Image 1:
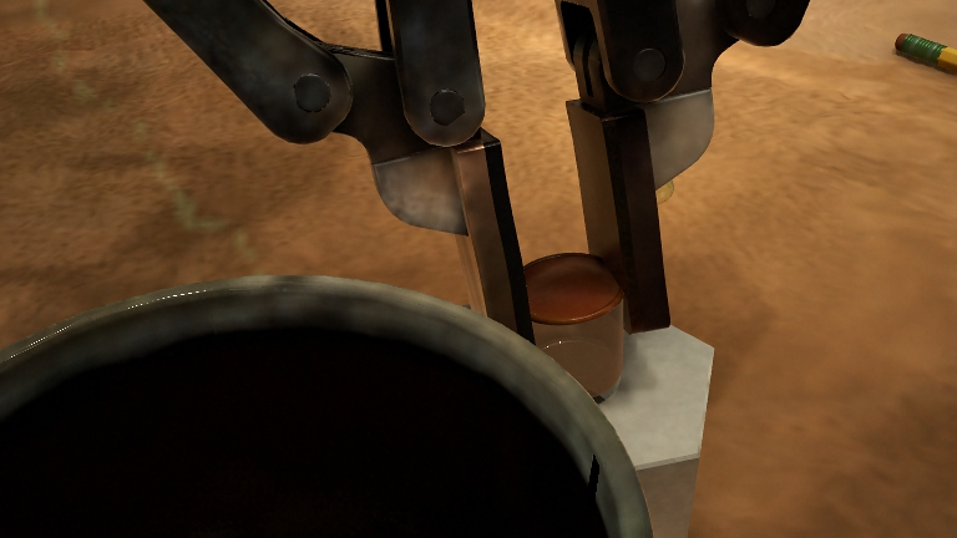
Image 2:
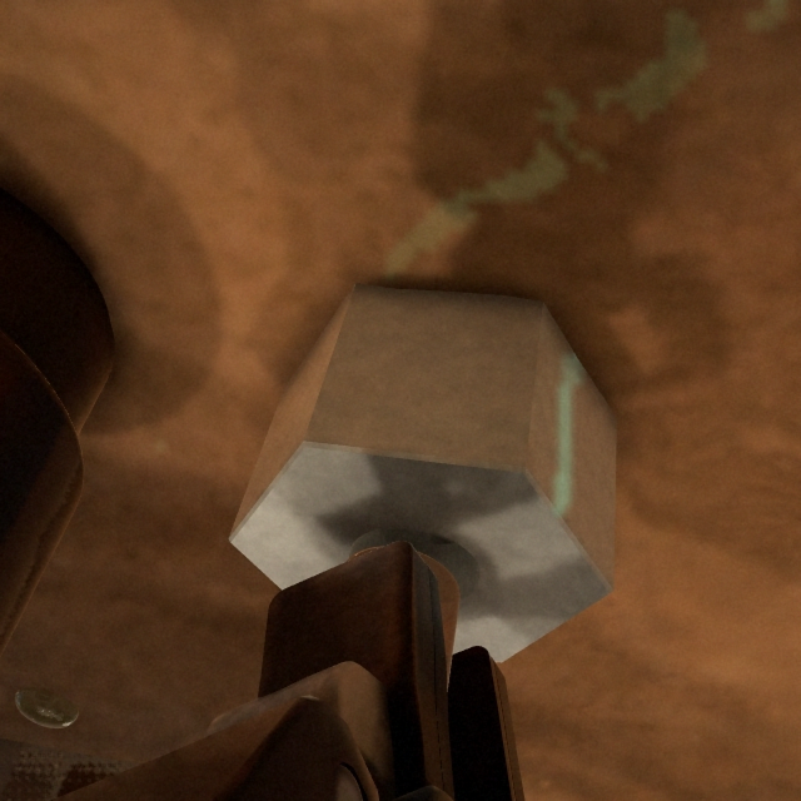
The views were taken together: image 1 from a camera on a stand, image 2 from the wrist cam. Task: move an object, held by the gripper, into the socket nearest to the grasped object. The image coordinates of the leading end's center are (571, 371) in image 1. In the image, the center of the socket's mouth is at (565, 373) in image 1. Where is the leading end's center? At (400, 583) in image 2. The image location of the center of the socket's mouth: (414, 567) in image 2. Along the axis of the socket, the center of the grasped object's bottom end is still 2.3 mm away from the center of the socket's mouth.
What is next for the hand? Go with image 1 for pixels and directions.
Tilt the object's rear end 6.0 degrees to the right, pivoting on its leading end. Shift the object 1.1 mm to the left and 2.0 mm away from the viewer. Then guide it straight in.
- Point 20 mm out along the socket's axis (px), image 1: (569, 283)
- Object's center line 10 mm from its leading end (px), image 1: (568, 326)
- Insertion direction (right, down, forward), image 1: [0.01, 0.82, 0.57]
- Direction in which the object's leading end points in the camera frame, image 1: [0.11, 0.83, 0.55]
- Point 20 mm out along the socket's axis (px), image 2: (390, 691)
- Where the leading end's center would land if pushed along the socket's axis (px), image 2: (403, 571)
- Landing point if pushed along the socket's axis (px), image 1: (571, 380)
